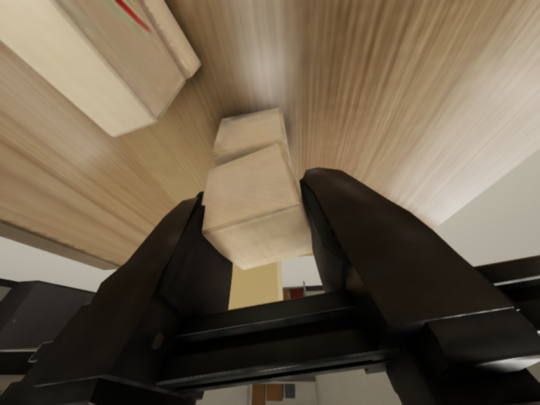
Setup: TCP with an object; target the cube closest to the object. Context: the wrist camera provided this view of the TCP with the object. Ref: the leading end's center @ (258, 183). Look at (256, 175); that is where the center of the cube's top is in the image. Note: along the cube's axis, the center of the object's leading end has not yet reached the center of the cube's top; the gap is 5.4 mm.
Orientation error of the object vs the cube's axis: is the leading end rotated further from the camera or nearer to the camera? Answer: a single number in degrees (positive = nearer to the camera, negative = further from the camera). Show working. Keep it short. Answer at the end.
If it were straight, the object would be seen about 46° from end-on
It's seen about 40° from end-on
Its back end leans 46 - 40 = 6° nearer to the camera, so its leading end points further from the camera
Answer: -6
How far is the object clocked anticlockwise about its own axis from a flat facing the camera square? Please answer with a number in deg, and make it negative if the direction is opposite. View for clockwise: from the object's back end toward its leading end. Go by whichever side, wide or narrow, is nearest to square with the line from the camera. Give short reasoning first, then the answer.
Across its leading end, its midline runs from (227, 194) to (292, 171)
Square to the camera, that would run from (222, 186) to (293, 180)
So it's rolled about 20° anticlockwise
Answer: 20
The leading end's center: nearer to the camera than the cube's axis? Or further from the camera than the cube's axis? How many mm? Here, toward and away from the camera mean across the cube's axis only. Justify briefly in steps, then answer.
Leading end at (258, 183), cube at (256, 175)
Gap along the axis ≈ 5.4 mm
Pushed straight on, it lands at (258, 175)
Its miss has a component of 0.2 px nearer to the camera
Scale that way ≈ 1.62 px/mm
Offset = 0.2 / 1.62 = 0.1 mm
Answer: 0.1 mm nearer
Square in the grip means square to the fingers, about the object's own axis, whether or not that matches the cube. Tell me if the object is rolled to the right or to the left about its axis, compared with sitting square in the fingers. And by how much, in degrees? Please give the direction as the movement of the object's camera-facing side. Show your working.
Across its leading end, its midline runs from (227, 194) to (292, 171)
Square in the fingers, that would run from (224, 191) to (293, 175)
So it's rolled about 9° to the left
Answer: 9° left
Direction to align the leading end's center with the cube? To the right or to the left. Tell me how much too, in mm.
0.9 mm left
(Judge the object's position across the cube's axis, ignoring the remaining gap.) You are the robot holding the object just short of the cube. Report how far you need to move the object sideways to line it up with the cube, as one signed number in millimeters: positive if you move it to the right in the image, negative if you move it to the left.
-0.9 mm
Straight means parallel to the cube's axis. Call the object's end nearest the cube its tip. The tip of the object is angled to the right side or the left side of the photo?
It is angled to the left side.
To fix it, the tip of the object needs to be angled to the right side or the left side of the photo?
It needs to be angled to the right side.
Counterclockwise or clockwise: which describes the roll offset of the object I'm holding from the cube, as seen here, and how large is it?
Counterclockwise, 8°.
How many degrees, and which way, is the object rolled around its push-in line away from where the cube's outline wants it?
8° counterclockwise.
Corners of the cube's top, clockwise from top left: (209, 155), (286, 139), (294, 190), (236, 199)
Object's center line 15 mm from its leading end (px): (260, 209)
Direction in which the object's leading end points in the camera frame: [-0.10, -0.72, 0.68]
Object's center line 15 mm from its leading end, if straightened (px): (257, 211)
